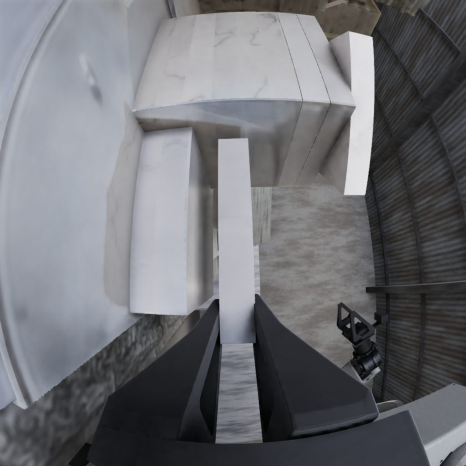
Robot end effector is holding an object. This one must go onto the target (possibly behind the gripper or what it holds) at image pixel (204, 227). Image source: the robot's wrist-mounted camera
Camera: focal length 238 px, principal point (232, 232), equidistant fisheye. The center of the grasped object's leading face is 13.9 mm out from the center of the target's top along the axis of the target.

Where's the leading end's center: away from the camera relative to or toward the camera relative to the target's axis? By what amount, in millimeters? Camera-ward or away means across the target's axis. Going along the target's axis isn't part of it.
Unclear from this view: probably between 18.0 mm toward and 0.0 mm. I'd look again from closer, or from another side.

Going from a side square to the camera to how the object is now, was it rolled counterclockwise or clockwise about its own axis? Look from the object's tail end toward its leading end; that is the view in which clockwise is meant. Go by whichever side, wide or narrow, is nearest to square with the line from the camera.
Clockwise

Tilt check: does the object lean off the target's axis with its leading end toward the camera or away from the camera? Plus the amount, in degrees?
Toward, 1°

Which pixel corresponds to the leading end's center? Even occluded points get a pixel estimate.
(224, 244)

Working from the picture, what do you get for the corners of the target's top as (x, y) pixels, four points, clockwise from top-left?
(191, 117), (213, 184), (214, 296), (187, 316)

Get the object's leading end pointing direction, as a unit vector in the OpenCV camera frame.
[-1.00, 0.03, 0.02]

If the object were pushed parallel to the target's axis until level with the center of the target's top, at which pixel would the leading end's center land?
(203, 244)
